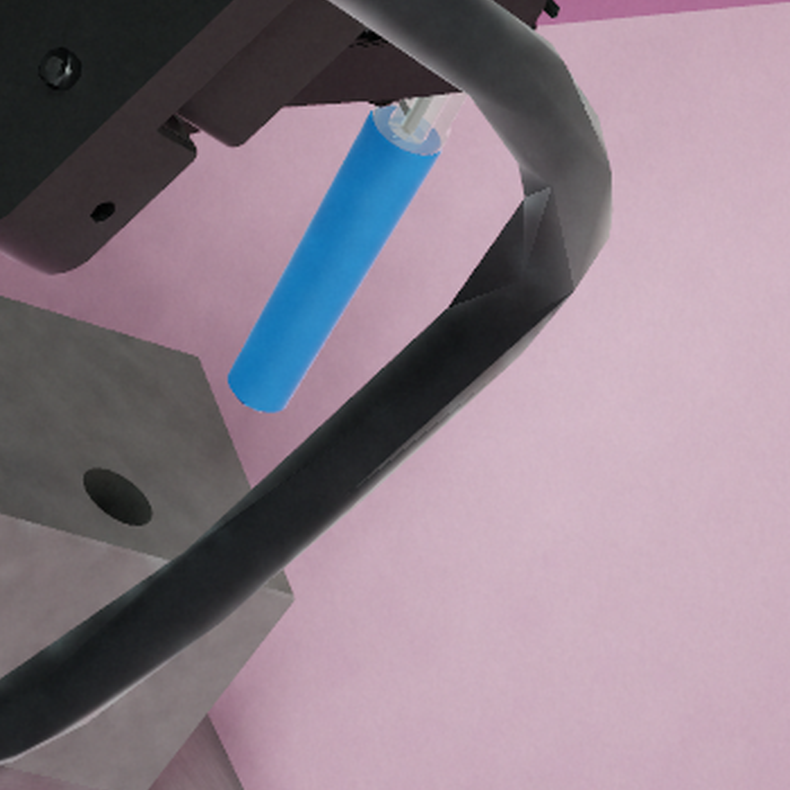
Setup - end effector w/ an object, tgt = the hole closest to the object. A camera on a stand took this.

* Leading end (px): (254, 394)

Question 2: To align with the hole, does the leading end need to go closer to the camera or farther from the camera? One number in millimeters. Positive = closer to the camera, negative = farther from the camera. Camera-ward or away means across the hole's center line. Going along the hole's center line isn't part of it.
-2
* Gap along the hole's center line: 23 mm
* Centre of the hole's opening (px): (117, 496)
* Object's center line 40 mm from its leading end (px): (403, 136)
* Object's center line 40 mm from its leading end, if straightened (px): (443, 141)
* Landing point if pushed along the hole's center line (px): (151, 532)
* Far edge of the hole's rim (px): (129, 480)
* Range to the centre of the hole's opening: 51.3 cm

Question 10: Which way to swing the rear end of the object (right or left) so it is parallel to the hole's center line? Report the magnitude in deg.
Right, 6°
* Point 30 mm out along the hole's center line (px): (251, 316)

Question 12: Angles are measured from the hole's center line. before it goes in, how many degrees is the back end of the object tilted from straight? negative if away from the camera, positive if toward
+7°

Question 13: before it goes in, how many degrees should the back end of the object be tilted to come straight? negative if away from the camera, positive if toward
-7°
